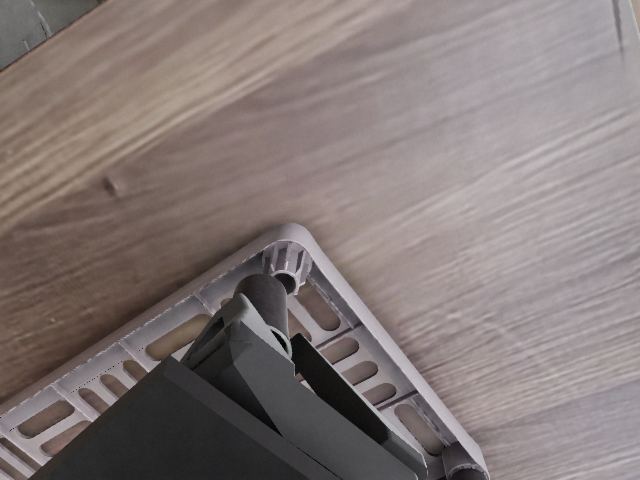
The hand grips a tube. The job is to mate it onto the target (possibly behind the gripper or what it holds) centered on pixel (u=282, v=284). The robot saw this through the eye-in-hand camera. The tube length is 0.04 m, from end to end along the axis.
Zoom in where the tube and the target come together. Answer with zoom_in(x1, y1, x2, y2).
zoom_in(220, 240, 340, 360)
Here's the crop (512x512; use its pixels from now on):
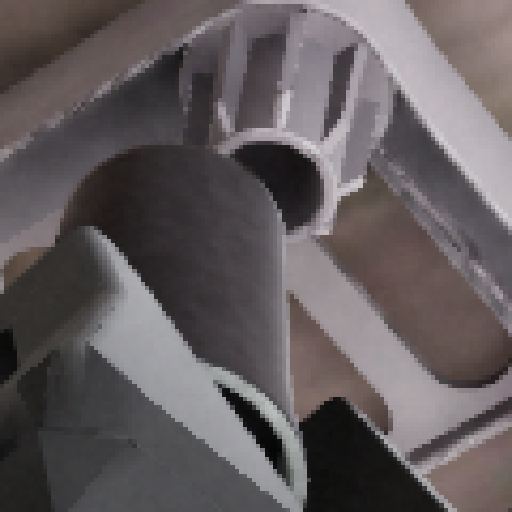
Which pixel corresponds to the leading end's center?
(173, 231)
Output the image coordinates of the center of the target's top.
(268, 191)
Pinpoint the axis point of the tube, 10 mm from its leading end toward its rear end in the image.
(167, 287)
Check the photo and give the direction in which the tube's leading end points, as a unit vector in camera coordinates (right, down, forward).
[-0.04, -0.46, 0.89]
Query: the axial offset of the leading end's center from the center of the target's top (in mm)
5 mm
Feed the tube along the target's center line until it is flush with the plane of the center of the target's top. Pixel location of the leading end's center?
(180, 206)
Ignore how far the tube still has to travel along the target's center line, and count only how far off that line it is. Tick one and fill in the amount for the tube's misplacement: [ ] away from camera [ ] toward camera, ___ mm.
Away from camera, 4 mm
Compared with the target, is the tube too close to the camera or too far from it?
Too far
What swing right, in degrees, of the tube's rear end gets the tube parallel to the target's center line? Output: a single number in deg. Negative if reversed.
-5
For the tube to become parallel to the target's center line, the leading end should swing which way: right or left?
Right
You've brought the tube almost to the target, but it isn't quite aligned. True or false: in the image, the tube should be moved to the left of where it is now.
False
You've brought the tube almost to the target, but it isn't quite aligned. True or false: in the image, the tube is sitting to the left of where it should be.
True
